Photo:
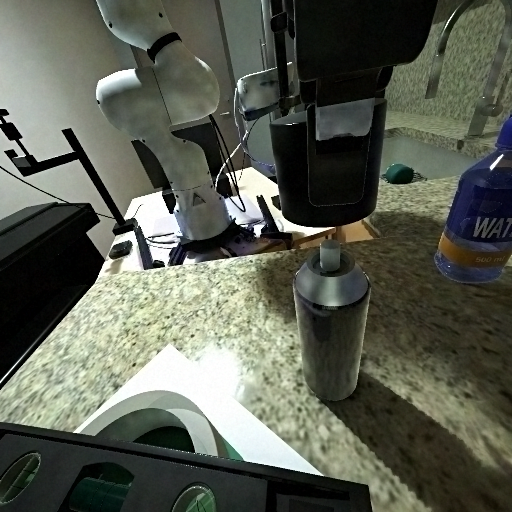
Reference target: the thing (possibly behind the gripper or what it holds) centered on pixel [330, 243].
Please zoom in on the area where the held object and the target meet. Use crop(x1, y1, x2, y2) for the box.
crop(260, 160, 400, 300)
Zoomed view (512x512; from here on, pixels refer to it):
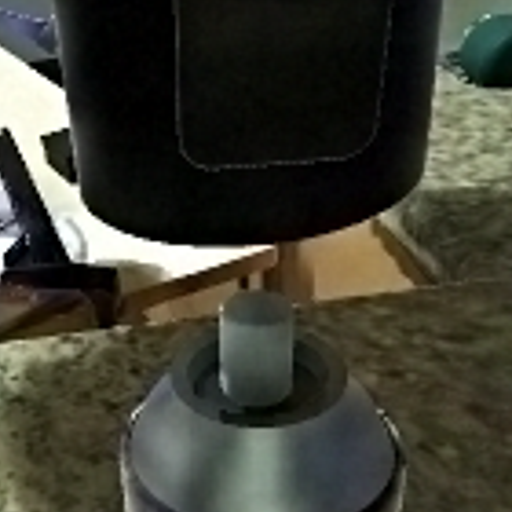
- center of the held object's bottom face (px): (242, 167)
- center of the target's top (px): (256, 305)
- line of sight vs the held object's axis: 65.4°
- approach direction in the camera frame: [0.18, 0.80, 0.57]
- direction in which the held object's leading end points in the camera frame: [0.19, 0.80, 0.56]
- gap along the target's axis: 23.0 mm
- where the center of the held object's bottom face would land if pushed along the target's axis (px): (242, 290)

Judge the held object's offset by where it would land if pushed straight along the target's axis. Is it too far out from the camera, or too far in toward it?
Too far out from the camera, 4.8 mm.

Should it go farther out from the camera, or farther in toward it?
Farther in toward the camera, 4.8 mm.
